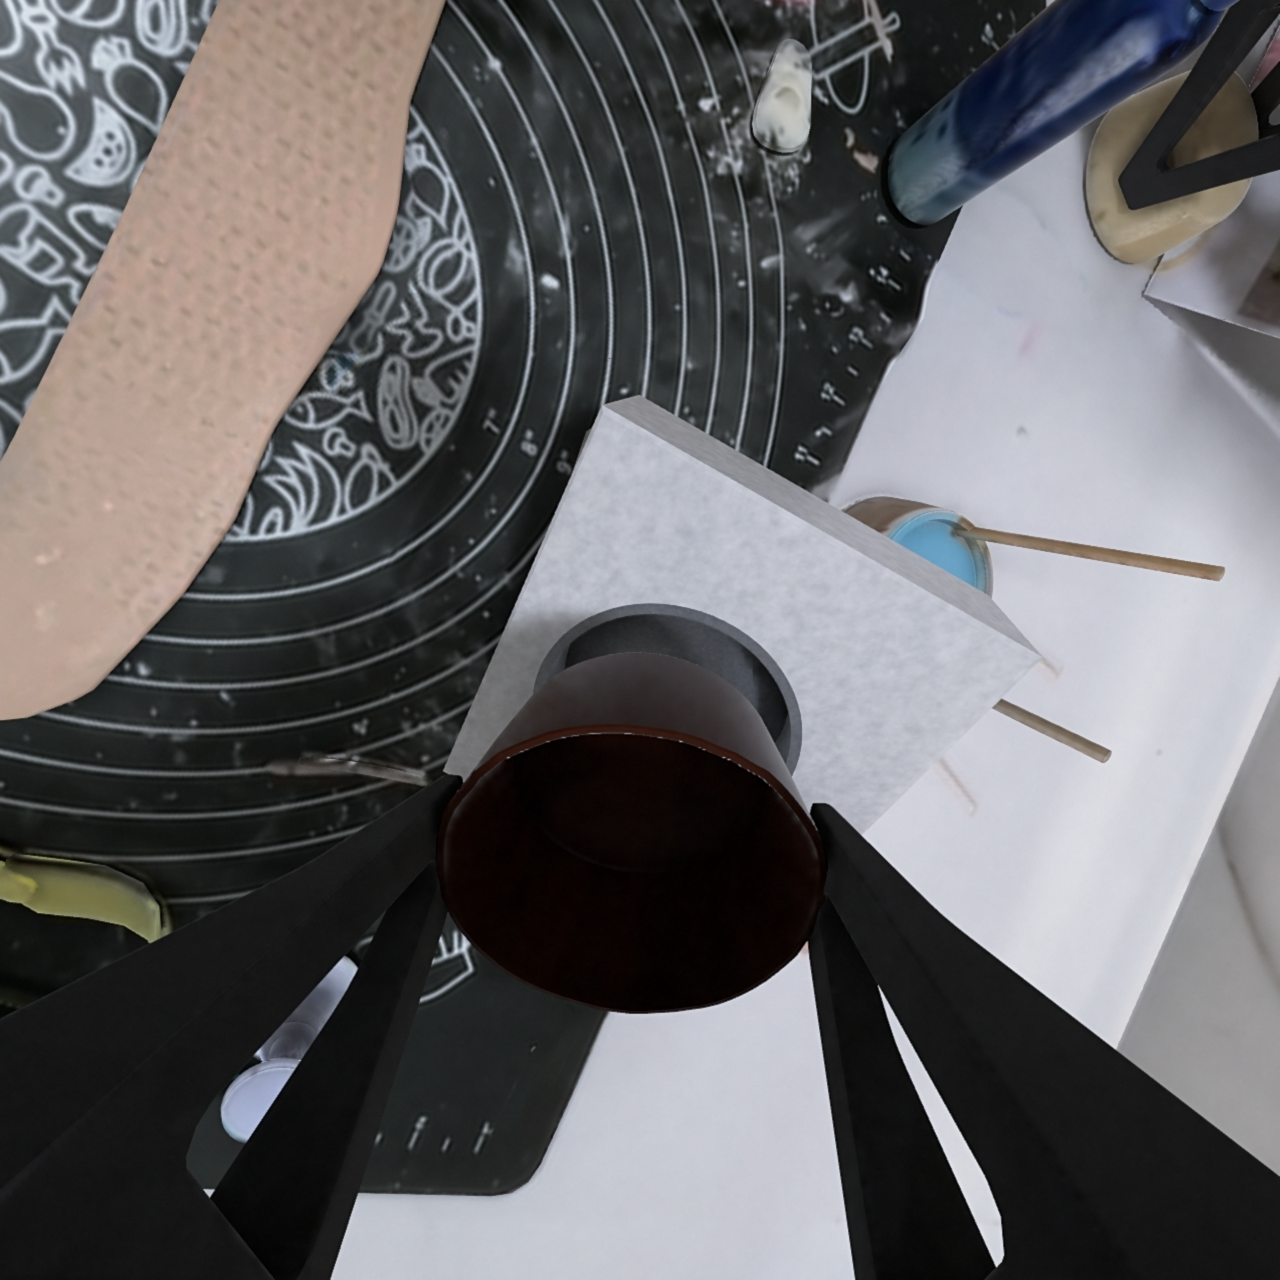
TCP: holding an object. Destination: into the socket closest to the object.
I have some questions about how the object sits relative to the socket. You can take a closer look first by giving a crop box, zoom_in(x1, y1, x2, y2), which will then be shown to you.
zoom_in(440, 390, 1030, 980)
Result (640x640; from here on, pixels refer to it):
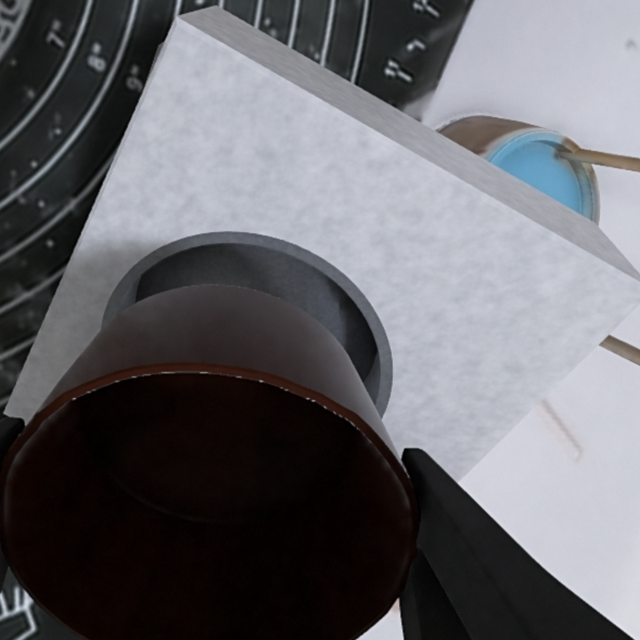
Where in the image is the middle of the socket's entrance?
(239, 369)
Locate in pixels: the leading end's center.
(217, 409)
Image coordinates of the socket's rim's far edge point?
(207, 466)
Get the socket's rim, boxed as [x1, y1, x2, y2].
[110, 243, 380, 474]
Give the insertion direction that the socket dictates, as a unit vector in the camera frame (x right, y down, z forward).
[0.21, -0.42, 0.88]
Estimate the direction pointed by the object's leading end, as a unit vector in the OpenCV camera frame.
[0.07, -0.43, 0.90]
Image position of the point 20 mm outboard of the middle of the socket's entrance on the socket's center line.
(222, 425)
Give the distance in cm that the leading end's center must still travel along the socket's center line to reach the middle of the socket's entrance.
2.0 cm
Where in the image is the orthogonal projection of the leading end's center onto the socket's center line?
(221, 426)
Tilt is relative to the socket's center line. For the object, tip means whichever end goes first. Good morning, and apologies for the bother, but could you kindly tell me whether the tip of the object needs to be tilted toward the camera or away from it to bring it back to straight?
Toward
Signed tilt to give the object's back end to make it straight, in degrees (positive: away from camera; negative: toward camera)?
+2°
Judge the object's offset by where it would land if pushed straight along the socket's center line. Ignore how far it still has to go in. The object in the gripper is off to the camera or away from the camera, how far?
To the camera, 4 mm.
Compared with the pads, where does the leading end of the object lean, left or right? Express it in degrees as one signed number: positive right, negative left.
0
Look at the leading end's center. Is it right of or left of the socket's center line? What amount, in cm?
left, 0.2 cm
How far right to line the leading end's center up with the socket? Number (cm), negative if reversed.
0.2
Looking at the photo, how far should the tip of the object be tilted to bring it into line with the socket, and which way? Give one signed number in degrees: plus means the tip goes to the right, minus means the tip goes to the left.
8°
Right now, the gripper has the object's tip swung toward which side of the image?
Left
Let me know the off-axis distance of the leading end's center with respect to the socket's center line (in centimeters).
0.4 cm
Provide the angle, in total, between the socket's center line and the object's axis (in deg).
8 deg
